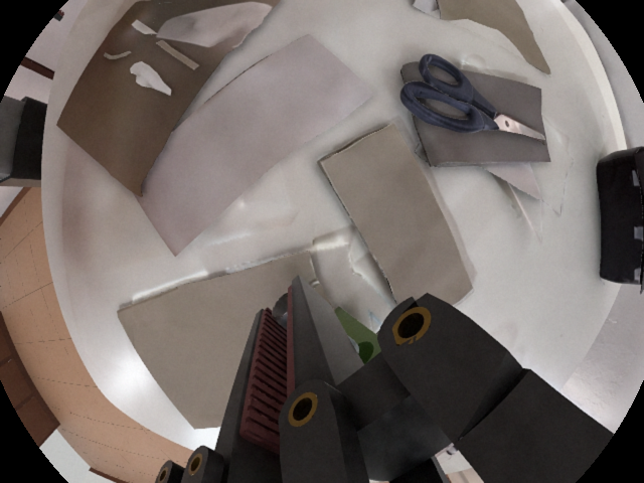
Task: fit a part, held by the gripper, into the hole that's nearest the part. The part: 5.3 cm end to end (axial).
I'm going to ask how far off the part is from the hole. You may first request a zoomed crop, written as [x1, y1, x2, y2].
[270, 300, 380, 410]
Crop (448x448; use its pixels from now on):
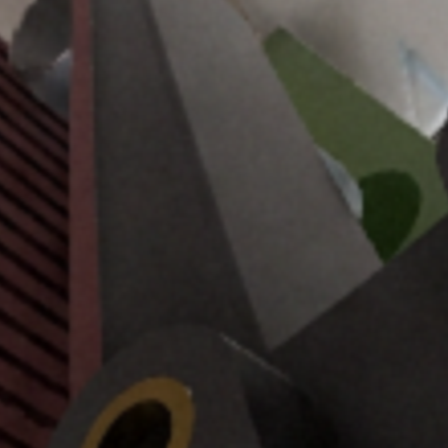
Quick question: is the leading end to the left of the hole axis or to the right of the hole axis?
Left
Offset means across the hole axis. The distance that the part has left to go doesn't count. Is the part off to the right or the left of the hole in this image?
The left
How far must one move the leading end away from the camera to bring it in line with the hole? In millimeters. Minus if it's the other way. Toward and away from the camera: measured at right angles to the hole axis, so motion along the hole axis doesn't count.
-4.2
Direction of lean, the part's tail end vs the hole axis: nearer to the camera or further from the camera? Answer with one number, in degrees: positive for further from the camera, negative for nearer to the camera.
-15
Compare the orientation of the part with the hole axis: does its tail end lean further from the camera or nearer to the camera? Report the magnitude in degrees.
15 degrees nearer
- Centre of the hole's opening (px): [354, 230]
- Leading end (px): [322, 219]
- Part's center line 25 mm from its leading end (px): [210, 141]
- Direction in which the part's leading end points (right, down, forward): [0.62, 0.66, 0.42]
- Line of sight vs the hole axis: 55 degrees
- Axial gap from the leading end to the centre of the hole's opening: 2.2 mm
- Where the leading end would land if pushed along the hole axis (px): [331, 228]
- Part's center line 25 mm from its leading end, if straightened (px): [213, 102]
